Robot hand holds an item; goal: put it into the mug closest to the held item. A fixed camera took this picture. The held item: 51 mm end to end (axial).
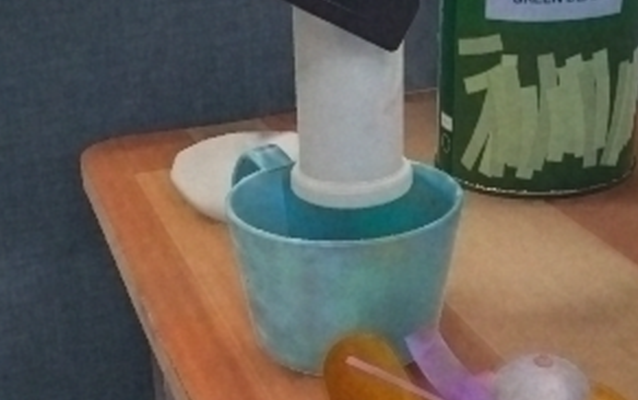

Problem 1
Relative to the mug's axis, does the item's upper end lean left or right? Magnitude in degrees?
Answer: 0°

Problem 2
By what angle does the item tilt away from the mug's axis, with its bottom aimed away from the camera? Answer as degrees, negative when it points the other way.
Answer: 1

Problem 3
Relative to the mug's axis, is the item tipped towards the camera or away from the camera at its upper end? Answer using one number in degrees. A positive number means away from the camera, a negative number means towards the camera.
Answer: -1

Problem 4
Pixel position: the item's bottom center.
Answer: x=351, y=185

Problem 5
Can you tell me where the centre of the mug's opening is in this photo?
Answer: x=342, y=194

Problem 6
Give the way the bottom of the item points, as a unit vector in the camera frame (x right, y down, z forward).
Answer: [0.09, 0.87, 0.48]

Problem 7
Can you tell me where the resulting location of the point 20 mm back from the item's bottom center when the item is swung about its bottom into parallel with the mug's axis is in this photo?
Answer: x=350, y=107

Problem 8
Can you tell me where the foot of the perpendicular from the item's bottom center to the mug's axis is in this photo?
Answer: x=342, y=187

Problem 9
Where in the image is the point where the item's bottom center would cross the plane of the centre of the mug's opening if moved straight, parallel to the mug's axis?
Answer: x=351, y=193

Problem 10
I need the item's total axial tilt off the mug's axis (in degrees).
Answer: 1
